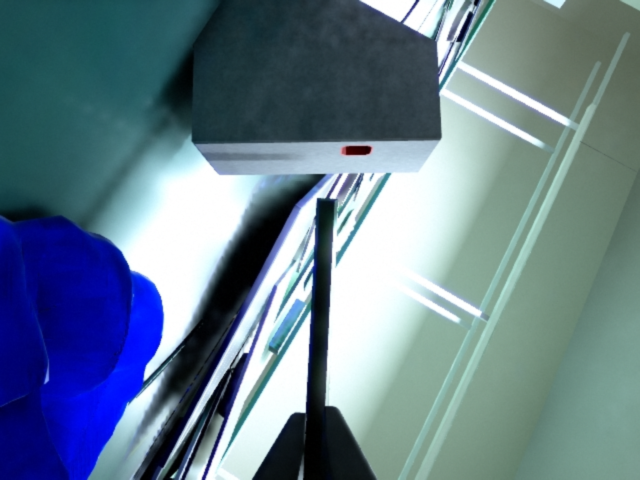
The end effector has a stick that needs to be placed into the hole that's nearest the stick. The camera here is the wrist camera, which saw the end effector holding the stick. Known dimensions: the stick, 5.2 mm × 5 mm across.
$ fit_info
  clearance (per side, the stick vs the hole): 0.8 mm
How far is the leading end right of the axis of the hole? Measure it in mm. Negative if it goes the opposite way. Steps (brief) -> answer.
Leading end at (327, 199), hole at (356, 150)
Gap along the axis ≈ 11.1 mm
Pushed straight in, it lands at (326, 156)
Its miss has a component of 29.7 px left
Scale that way ≈ 4.11 px/mm
Offset = 29.7 / 4.11 = 7.2 mm
=> -7.2
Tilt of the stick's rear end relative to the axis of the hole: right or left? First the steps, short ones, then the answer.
Leading end at (327, 199)
50 mm back along its center line: (317, 412)
If it were straight, that would be at (330, 412)
The difference has a component of 13.3 px left
At about 4.34 px/mm, that's 13.3 / 4.34 = 3.1 mm
Its rear end leans asin(3.1 / 50) = 4° that way, so its leading end points right
=> left
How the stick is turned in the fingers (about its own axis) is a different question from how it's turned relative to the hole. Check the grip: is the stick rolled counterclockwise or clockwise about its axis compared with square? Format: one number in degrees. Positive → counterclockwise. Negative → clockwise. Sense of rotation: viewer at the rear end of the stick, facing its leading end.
3
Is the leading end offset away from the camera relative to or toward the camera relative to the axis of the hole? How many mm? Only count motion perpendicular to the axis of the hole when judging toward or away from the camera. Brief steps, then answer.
Leading end at (327, 199), hole at (356, 150)
Gap along the axis ≈ 11.1 mm
Pushed straight in, it lands at (326, 156)
Its miss has a component of 4.8 px away from the camera
Scale that way ≈ 1.3 px/mm
Offset = 4.8 / 1.3 = 3.7 mm
=> away, 3.7 mm
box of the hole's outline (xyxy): [341, 145, 371, 155]
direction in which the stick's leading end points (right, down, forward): [0.05, -0.99, 0.14]
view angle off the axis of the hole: 71°
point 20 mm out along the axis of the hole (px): (358, 233)
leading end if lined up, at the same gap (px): (357, 195)
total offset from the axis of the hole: 8.1 mm
